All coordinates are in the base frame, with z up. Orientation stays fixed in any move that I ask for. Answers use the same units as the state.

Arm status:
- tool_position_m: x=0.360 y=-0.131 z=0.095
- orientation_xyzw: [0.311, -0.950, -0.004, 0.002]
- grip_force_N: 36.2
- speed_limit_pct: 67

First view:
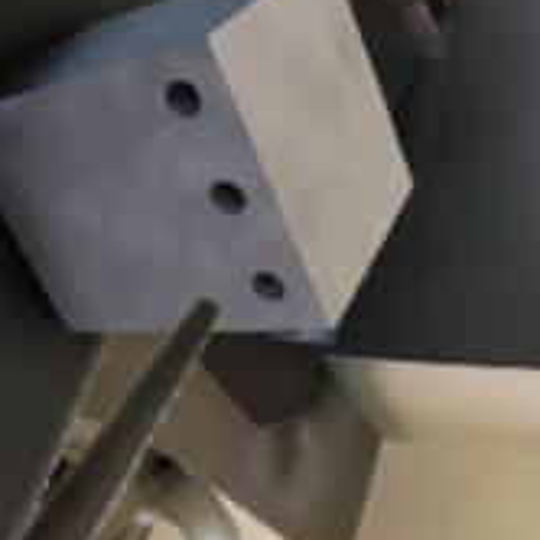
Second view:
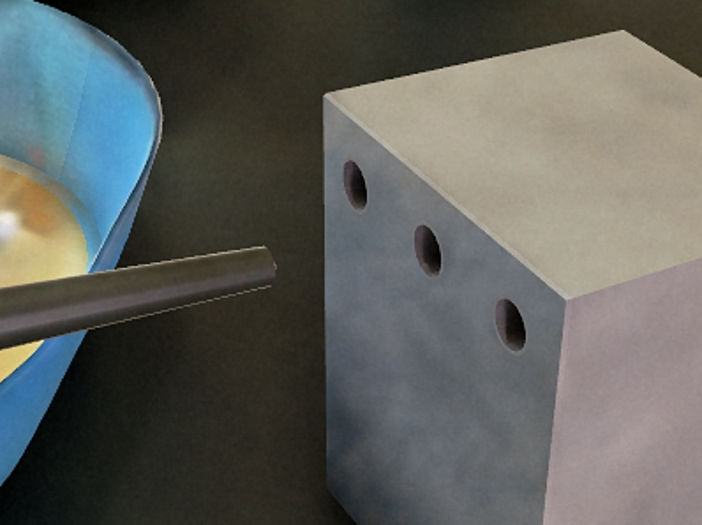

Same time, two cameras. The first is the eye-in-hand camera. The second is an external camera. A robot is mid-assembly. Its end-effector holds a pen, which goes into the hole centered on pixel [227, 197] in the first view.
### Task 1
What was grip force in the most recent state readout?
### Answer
36.2 N
